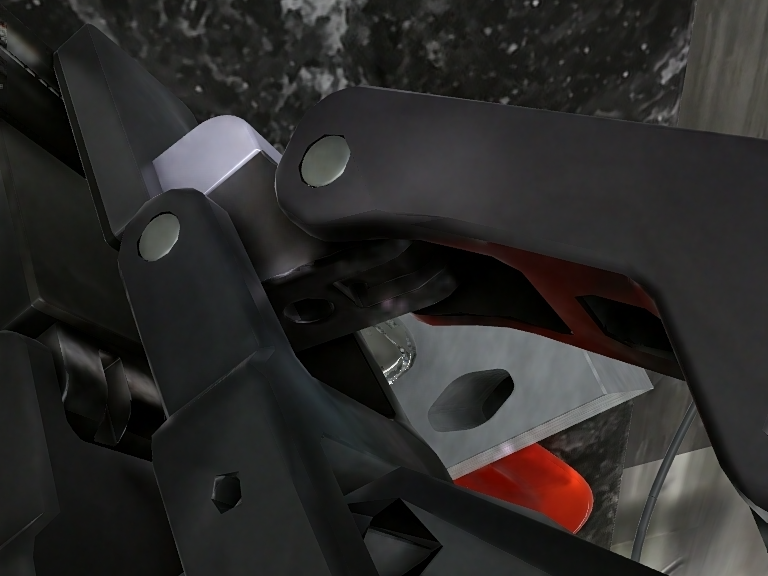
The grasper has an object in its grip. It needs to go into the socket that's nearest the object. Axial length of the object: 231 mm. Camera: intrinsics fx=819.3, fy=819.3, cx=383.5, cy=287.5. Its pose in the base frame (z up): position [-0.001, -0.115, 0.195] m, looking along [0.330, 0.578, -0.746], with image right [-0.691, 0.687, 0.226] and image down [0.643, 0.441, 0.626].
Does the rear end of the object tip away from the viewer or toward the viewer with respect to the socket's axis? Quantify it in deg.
away, 2.9°

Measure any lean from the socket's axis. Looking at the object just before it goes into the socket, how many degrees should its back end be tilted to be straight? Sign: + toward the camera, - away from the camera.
+2.9°

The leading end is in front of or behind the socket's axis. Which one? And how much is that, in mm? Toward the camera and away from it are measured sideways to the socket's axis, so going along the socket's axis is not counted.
behind, 10 mm

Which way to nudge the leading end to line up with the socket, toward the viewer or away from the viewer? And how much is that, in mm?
toward, 10 mm

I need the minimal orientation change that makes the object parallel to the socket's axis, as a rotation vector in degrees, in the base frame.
[-22, 5, 10]

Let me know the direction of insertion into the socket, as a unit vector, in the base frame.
[0.00, 0.87, -0.49]

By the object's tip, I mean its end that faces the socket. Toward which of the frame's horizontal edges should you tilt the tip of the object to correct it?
Toward the top edge

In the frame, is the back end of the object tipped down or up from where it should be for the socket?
up

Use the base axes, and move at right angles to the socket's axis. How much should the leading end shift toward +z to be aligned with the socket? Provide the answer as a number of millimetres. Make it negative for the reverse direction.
+10

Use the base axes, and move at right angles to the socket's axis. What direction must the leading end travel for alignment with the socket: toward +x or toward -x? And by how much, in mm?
-x, 5 mm

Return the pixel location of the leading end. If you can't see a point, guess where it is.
(392, 376)

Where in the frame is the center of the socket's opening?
(469, 400)

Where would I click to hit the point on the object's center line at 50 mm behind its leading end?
(246, 261)

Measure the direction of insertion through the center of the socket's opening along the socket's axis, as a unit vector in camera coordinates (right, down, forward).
[0.49, 0.08, 0.87]

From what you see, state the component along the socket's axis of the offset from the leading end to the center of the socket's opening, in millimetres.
18 mm

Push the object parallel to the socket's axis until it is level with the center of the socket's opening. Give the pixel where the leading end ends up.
(428, 375)
